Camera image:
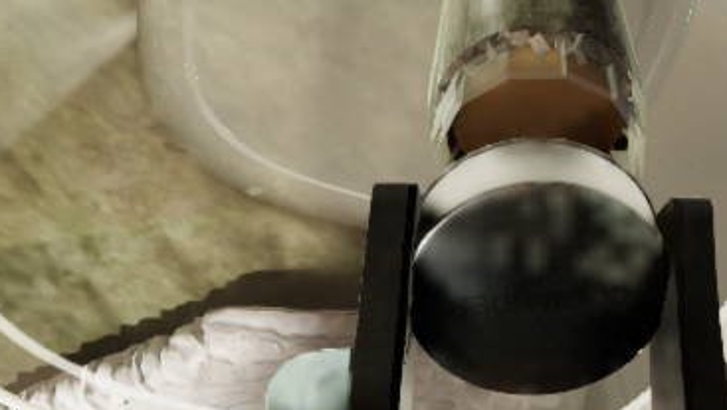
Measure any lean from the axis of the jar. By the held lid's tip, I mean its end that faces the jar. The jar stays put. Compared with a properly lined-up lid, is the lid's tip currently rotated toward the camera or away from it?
The tip is rotated 9° away from the camera.

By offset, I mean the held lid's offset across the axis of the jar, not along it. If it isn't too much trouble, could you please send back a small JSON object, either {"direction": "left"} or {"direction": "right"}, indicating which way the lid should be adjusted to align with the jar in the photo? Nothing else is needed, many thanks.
{"direction": "right"}

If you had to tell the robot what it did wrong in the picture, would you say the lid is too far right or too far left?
I'd say it's too far left.

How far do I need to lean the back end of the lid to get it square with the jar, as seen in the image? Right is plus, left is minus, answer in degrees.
-2°

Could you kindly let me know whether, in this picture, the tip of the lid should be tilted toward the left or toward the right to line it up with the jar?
The tip should be tilted toward the right.

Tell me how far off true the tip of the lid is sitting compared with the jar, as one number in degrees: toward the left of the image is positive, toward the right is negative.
2°

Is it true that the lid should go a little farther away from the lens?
No
